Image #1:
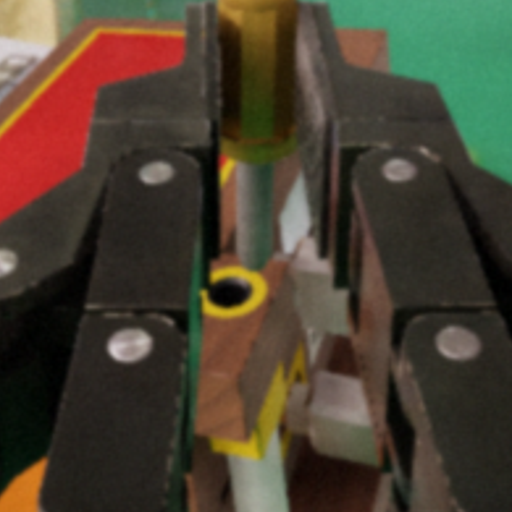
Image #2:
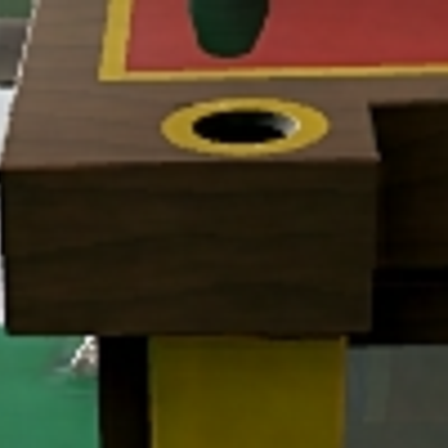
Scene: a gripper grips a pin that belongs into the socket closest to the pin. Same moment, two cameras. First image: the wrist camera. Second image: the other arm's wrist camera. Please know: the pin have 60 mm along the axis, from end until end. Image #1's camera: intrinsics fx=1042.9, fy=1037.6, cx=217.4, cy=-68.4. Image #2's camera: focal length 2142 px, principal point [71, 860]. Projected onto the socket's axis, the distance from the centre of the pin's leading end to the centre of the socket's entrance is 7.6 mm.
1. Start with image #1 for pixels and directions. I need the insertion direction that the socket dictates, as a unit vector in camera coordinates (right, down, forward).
[0.12, 0.93, 0.34]

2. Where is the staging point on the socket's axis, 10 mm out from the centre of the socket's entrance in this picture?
[223, 244]

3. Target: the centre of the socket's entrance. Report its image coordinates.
[229, 291]

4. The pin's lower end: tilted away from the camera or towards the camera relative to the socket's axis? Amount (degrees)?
0 degrees

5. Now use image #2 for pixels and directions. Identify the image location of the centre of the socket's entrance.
[244, 126]

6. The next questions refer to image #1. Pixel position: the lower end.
[253, 265]

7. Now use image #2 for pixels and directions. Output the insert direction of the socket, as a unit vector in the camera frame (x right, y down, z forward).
[0.04, 0.79, 0.61]

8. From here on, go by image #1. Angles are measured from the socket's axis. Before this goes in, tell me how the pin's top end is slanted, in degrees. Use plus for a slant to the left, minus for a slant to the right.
-7°

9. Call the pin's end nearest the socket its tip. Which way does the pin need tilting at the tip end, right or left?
Right

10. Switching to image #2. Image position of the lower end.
[226, 49]

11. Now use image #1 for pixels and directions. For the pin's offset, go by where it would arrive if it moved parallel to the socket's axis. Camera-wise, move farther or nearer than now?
Farther

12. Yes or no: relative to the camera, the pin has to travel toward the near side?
No

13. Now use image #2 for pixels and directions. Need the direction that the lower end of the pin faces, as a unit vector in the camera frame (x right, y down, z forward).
[-0.01, 0.73, 0.69]

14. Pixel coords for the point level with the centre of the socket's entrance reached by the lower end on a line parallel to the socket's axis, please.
[225, 151]

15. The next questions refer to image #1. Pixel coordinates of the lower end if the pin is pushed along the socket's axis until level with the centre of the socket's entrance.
[258, 301]

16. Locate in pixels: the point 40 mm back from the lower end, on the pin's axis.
[256, 52]

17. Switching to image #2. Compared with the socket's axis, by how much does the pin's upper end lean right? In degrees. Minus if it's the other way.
3
